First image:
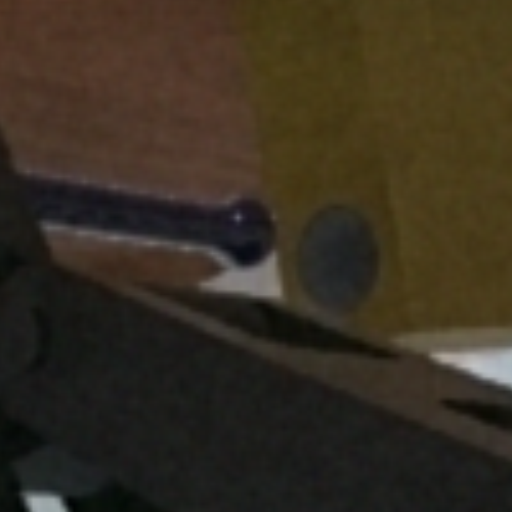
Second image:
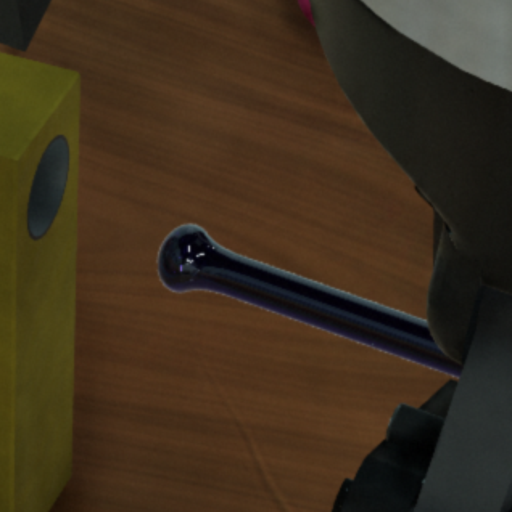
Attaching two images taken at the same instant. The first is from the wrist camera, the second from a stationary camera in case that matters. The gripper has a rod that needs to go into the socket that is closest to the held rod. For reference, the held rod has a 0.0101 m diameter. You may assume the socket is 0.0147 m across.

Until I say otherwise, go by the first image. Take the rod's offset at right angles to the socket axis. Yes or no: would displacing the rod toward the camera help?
No
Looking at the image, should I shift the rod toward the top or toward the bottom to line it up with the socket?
Shift it toward the bottom of the image.
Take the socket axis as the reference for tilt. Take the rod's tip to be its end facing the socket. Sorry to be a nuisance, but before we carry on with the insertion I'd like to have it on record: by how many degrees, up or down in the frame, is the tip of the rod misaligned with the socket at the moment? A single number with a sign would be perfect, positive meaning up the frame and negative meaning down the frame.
-5°
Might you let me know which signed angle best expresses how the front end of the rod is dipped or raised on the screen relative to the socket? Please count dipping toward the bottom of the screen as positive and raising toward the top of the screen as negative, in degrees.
+5°
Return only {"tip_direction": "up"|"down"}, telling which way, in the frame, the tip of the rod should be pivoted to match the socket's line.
{"tip_direction": "up"}
